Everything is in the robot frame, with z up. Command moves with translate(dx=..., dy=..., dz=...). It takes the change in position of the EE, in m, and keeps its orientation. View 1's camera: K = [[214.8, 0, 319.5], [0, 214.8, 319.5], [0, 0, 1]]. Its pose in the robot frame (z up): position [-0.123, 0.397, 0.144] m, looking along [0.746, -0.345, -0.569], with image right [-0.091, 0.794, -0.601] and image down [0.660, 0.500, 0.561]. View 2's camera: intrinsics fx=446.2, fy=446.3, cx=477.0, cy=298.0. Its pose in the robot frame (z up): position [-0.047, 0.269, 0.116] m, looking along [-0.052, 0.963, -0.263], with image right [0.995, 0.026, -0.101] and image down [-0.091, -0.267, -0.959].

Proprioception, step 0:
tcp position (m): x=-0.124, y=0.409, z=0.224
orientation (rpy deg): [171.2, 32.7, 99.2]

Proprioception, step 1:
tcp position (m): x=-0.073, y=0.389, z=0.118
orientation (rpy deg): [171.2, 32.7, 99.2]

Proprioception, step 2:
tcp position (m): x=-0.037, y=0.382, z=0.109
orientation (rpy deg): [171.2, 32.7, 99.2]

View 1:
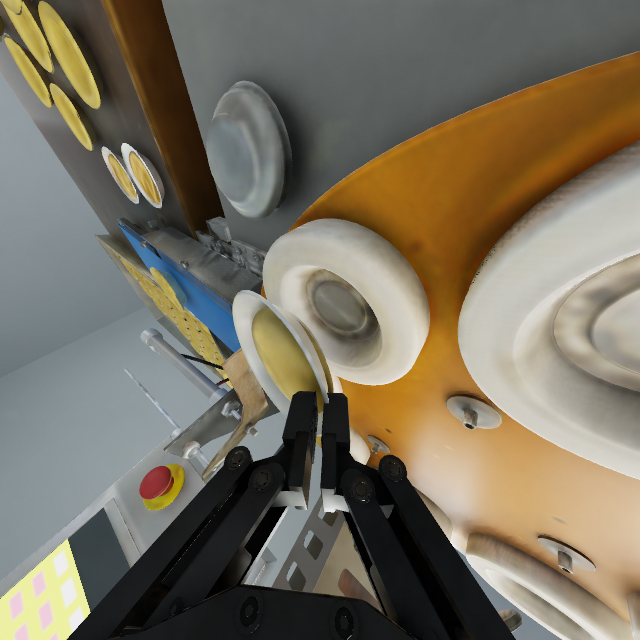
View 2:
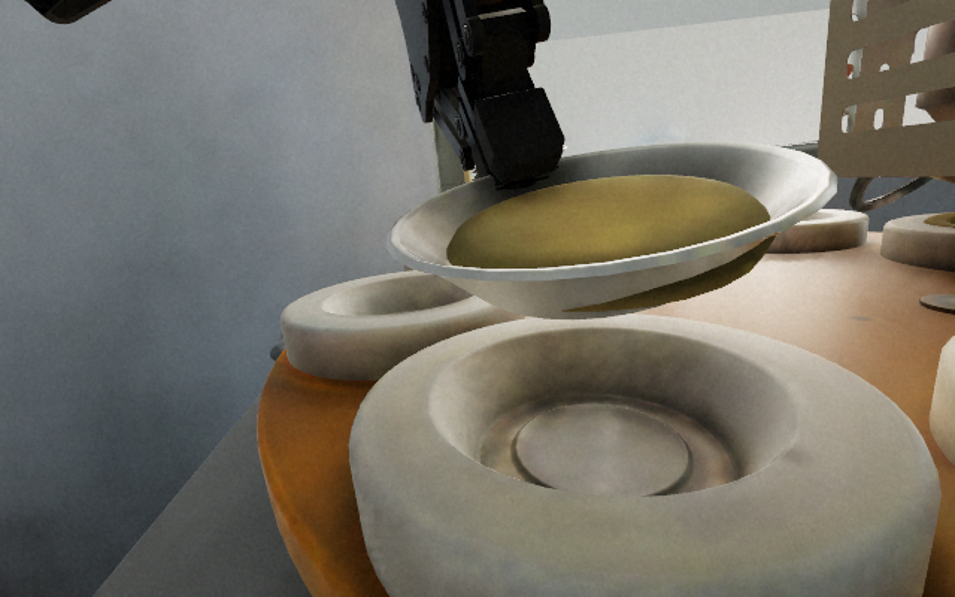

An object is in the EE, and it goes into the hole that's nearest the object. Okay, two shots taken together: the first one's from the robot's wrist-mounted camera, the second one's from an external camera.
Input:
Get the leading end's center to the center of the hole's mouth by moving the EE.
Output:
translate(dx=0.001, dy=-0.001, dz=-0.026)
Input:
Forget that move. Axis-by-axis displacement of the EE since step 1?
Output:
x=0.036, y=-0.007, z=-0.009
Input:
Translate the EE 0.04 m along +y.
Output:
translate(dx=0.000, dy=0.040, dz=0.000)
